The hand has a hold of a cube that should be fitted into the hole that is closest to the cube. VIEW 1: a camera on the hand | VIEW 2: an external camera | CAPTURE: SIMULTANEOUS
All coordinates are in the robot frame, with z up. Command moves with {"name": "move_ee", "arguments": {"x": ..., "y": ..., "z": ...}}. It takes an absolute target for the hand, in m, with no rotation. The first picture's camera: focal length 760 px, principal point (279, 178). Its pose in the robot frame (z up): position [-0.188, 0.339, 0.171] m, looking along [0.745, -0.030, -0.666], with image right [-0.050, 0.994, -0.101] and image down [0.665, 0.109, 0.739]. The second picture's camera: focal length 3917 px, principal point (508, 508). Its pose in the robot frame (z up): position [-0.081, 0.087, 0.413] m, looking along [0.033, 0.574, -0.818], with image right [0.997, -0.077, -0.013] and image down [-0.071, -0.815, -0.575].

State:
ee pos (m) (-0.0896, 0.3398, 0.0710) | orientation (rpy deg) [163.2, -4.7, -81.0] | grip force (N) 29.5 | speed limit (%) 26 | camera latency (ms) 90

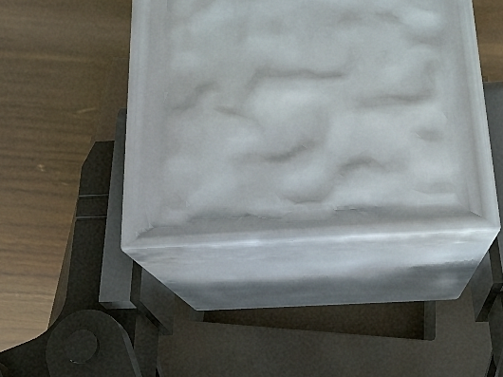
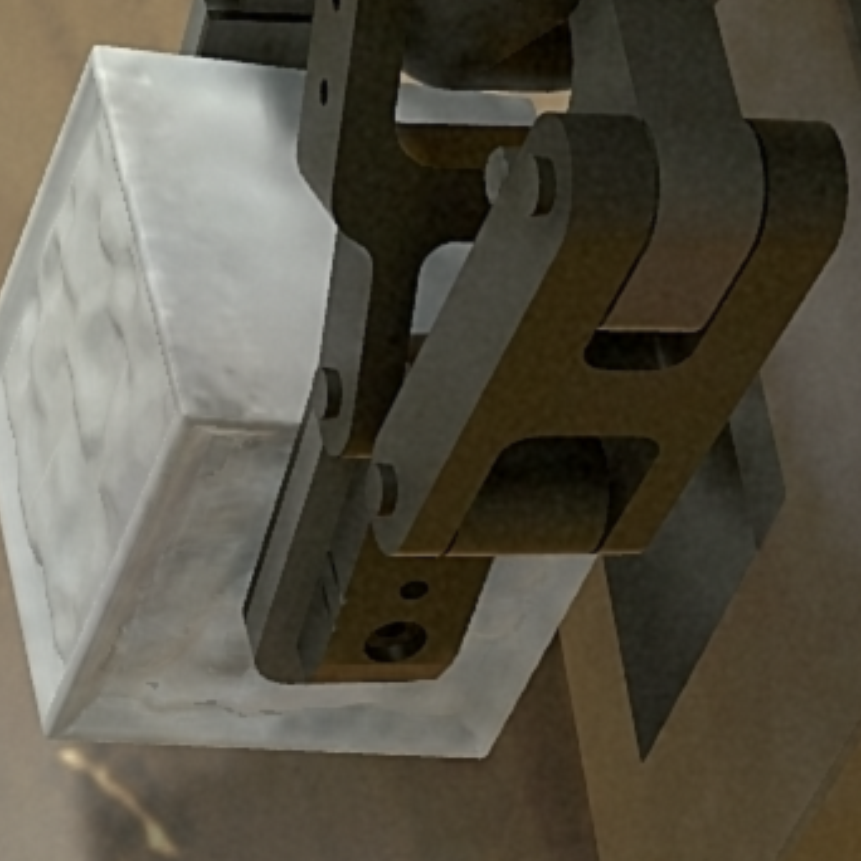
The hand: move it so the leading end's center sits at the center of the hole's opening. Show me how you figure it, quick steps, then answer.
Now at (-0.0896, 0.3398, 0.0710)
Move by (0.0176, 0.0010, -0.0047)
x: -0.0896 + 0.0176 = -0.0720
y: 0.3398 + 0.0010 = 0.3408
z: 0.0710 - 0.0047 = 0.0663
So: {"name": "move_ee", "arguments": {"x": -0.0720, "y": 0.3408, "z": 0.0663}}
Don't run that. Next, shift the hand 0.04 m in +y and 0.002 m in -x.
{"name": "move_ee", "arguments": {"x": -0.0916, "y": 0.3798, "z": 0.0710}}
